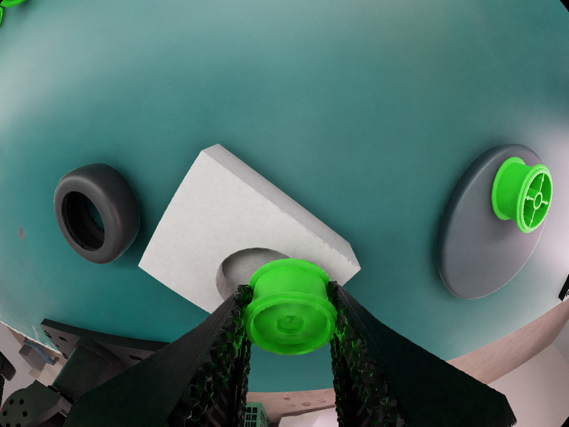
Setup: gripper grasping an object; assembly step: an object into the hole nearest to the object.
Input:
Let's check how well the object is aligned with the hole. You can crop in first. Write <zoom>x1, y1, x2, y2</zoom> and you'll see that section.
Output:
<zoom>120, 120, 400, 400</zoom>
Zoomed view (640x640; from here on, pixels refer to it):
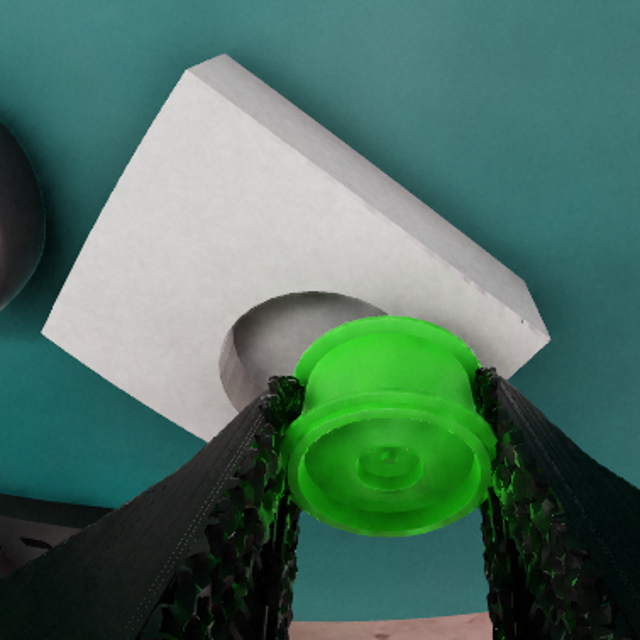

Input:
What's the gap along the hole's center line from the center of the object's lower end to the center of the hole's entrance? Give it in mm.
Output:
2 mm

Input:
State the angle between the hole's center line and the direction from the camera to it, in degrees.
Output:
40°

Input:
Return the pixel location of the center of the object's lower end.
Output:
x=388, y=390

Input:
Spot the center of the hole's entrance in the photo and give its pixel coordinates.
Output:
x=320, y=380

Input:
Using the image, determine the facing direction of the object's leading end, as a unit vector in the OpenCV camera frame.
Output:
[0.01, -0.38, 0.92]

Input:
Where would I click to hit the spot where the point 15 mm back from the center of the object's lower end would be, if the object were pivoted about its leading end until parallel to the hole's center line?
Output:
x=389, y=449

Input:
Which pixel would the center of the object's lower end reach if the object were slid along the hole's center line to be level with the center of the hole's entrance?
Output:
x=388, y=381

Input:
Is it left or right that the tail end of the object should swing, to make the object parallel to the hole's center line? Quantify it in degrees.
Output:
0°

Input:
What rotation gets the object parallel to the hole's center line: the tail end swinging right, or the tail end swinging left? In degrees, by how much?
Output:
0°

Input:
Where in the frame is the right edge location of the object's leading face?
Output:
x=481, y=392

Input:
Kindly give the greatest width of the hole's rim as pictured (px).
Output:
207 px

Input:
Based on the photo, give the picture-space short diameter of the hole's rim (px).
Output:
157 px

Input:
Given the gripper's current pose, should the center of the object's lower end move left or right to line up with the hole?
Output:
Left

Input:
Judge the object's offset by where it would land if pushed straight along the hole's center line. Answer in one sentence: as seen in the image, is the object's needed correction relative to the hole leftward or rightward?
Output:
Its needed correction is leftward.

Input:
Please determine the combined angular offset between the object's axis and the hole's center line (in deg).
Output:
1°
